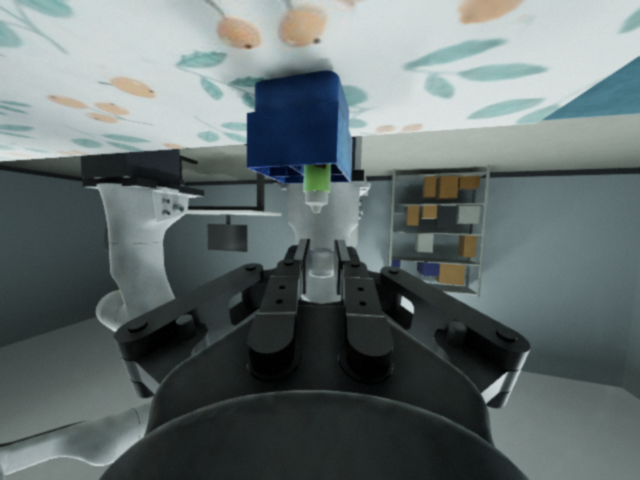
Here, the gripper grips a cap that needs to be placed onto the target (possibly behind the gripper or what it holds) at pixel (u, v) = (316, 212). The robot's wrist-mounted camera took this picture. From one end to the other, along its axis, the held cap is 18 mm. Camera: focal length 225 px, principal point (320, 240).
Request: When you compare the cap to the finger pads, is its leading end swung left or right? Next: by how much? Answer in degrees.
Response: 0 deg
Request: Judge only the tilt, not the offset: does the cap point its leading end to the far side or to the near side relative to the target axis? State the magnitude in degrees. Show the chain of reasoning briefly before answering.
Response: If it were straight, the cap would be seen about 97° from end-on
It's seen about 98° from end-on
Its rear end leans 98 - 97 = 1° to the far side, so its leading end points to the near side
So: near side, 1 deg
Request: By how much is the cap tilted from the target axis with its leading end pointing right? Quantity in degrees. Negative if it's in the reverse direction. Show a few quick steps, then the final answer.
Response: Leading end at (321, 249)
10 mm back along its center line: (321, 263)
If it were straight, that would be at (321, 263)
The difference has a component of 0.0 px left
At about 1.39 px/mm, that's 0.0 / 1.39 = 0.0 mm
Its rear end leans asin(0.0 / 10) = 0° that way
So: 0
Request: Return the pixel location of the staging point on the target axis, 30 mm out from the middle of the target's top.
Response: (315, 257)
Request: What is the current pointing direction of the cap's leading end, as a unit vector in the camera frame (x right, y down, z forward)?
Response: [0.02, -1.00, -0.09]
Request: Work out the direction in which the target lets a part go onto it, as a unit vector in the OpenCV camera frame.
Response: [0.02, -1.00, -0.08]
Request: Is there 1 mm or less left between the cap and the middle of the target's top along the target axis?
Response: no
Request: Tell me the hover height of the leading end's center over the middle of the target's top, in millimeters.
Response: 25.5 mm
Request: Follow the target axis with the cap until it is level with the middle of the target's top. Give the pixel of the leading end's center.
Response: (322, 213)
